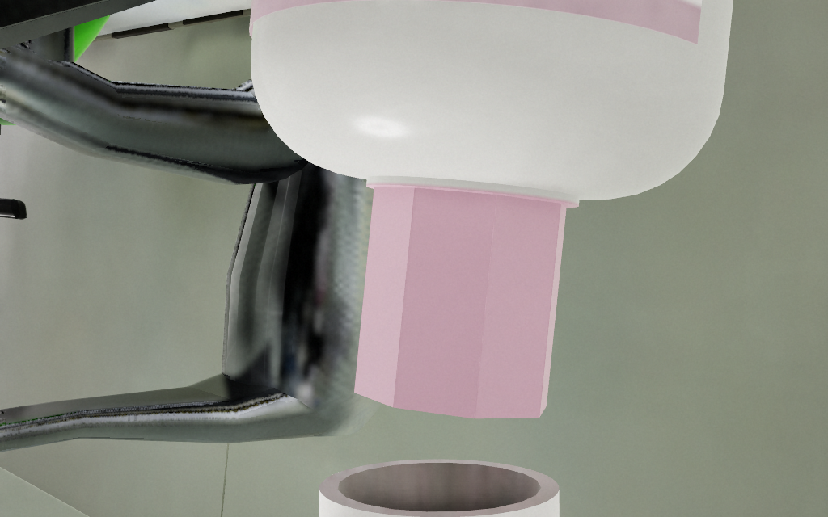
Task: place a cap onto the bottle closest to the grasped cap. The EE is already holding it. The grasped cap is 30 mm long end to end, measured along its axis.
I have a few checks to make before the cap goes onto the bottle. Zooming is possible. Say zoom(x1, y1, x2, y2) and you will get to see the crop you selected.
zoom(230, 157, 590, 517)
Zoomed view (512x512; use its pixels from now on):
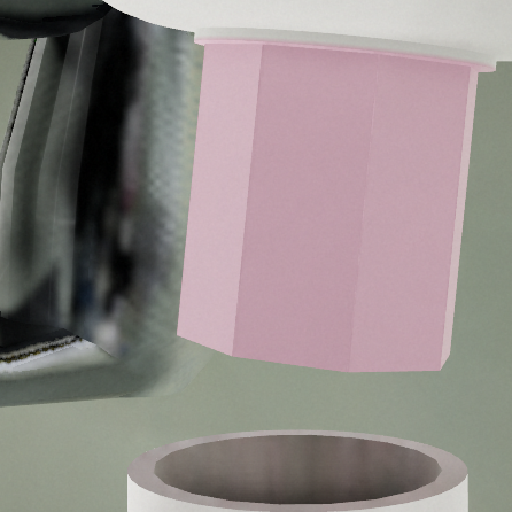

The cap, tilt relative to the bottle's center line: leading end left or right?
Left

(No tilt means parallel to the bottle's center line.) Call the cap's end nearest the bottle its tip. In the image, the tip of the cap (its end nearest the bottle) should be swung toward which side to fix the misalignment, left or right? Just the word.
right

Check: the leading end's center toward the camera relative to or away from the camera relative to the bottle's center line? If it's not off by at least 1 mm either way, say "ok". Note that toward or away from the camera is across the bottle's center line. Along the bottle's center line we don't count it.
Away

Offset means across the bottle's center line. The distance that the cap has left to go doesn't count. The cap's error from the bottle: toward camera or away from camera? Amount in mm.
Away from camera, 4 mm.
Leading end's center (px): (297, 466)
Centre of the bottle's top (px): (316, 345)
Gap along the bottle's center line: 9 mm
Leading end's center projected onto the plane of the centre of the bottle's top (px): (309, 335)
